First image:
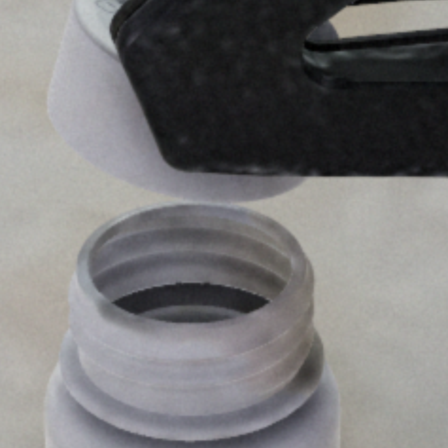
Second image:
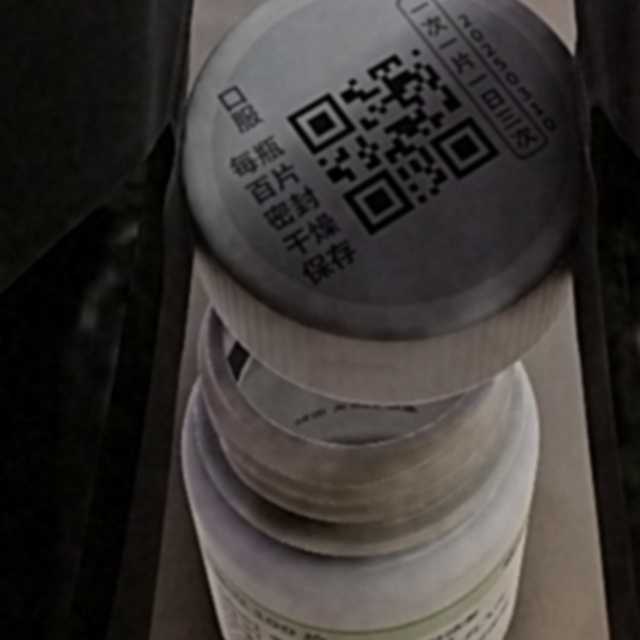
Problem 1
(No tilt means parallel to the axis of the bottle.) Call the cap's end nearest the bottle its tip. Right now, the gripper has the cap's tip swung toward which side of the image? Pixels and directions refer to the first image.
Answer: Left
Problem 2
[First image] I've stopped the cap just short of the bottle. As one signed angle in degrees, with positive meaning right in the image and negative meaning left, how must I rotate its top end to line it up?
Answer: -12°
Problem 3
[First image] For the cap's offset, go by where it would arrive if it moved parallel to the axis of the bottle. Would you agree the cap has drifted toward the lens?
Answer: No
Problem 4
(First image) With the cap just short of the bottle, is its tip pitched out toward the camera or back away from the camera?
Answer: Out toward the camera
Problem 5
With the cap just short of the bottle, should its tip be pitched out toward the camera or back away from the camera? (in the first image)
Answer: Back away from the camera
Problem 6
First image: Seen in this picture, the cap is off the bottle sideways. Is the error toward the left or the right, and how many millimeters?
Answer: Toward the left, 0.6 mm
